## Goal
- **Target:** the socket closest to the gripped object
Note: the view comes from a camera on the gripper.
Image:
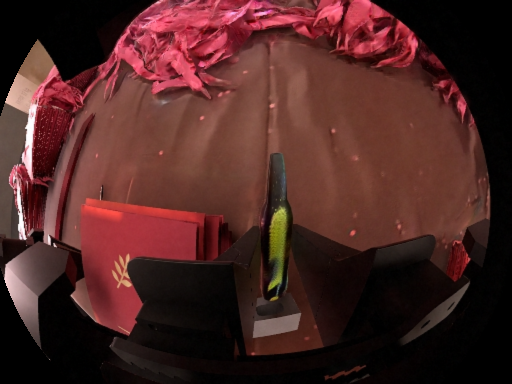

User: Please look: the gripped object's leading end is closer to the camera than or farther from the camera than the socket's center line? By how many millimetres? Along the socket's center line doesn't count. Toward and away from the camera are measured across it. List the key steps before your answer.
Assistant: Leading end at x=273, y=298, socket at x=270, y=309
Gap along the axis ≈ 1.0 mm
Pushed straight in, it lands at x=273, y=299
Its miss has a component of 10.0 px farther from the camera
Scale that way ≈ 0.89 px/mm
Offset = 10.0 / 0.89 = 11.2 mm
=> farther, 11.2 mm
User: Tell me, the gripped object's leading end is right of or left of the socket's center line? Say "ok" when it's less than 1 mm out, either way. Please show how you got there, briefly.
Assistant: Leading end at x=273, y=298, socket at x=270, y=309
Gap along the axis ≈ 1.0 mm
Pushed straight in, it lands at x=273, y=299
Its miss has a component of 2.5 px right
Scale that way ≈ 1.3 px/mm
Offset = 2.5 / 1.3 = 1.9 mm
=> right
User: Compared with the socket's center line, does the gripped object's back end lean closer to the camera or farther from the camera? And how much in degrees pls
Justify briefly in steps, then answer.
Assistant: If it were straight, the gripped object would be seen about 45° from end-on
It's seen about 34° from end-on
Its back end leans 45 - 34 = 11° closer to the camera, so its leading end points farther from the camera
=> closer, 11 degrees
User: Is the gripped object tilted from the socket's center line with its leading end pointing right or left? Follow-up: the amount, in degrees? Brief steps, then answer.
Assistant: Leading end at x=273, y=298
50 mm back along its center line: x=275, y=253
If it were straight, that would be at x=276, y=245
The difference has a component of 0.4 px left
At about 1.55 px/mm, that's 0.4 / 1.55 = 0.3 mm
Its back end leans asin(0.3 / 50) = 0° that way
=> 0 degrees
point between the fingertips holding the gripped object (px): x=271, y=233
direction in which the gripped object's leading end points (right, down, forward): [0.03, 0.92, 0.38]
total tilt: 11 degrees
